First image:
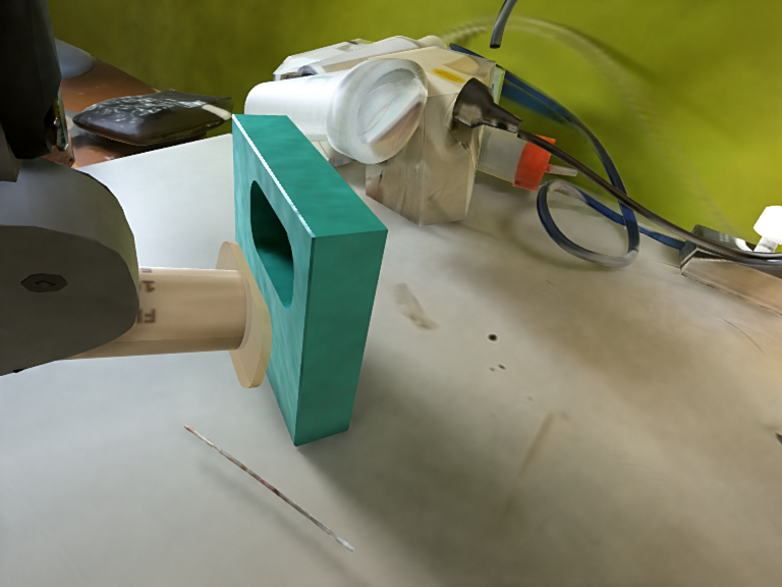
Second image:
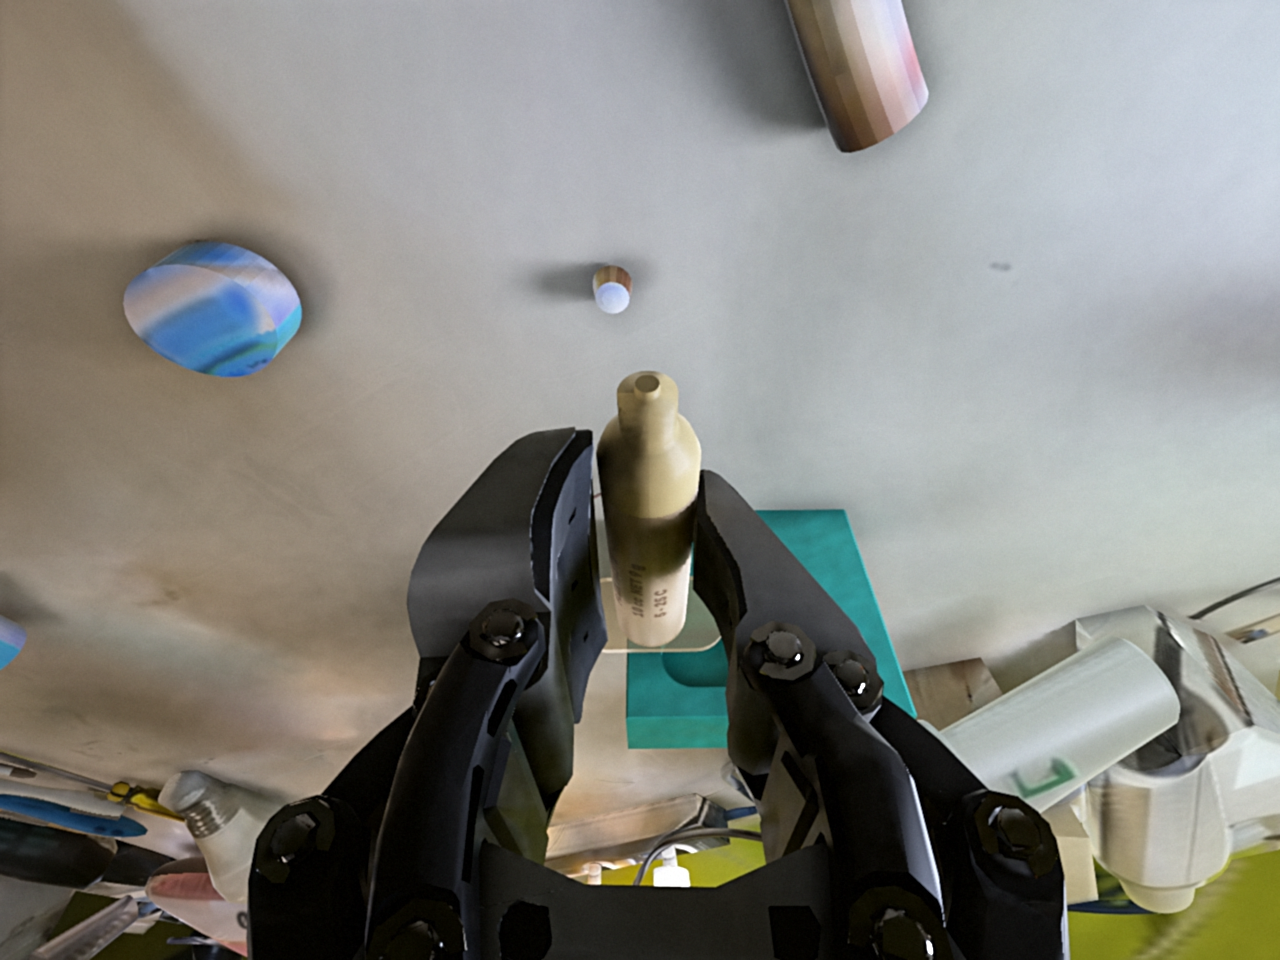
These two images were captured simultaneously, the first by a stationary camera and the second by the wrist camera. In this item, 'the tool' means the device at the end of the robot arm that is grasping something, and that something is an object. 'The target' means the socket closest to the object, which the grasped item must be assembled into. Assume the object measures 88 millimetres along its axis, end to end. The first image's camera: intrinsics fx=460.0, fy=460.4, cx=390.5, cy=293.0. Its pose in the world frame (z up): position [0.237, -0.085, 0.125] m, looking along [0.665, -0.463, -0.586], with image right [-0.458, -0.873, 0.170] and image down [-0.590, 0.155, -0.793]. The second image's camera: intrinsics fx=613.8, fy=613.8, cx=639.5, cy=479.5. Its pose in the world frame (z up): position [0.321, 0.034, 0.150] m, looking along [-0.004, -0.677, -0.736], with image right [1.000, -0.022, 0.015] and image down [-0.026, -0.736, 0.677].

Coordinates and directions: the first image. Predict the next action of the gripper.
Tilt the object's rear end 10° down in the image and 7° away from the camera, pivoting on its leading end. Shift the object 16.1 mm up in the image and 17.4 mm away from the camera. Then slide it straight in.
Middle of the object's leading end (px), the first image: [243, 310]
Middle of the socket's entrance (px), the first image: [269, 242]
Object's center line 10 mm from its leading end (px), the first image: [198, 310]
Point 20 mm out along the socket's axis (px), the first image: [191, 250]
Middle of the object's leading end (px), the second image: [650, 615]
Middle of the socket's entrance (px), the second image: [736, 647]
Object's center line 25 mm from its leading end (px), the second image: [650, 572]
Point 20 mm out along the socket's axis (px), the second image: [742, 605]
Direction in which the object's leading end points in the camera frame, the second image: [0.02, 0.58, 0.81]
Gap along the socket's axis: 12.7 mm
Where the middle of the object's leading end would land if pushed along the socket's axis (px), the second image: [651, 641]
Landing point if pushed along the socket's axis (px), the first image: [296, 301]
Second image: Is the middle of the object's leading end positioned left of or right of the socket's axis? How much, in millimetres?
Left, 23.8 mm
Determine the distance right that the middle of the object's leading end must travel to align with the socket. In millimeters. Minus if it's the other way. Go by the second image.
23.8
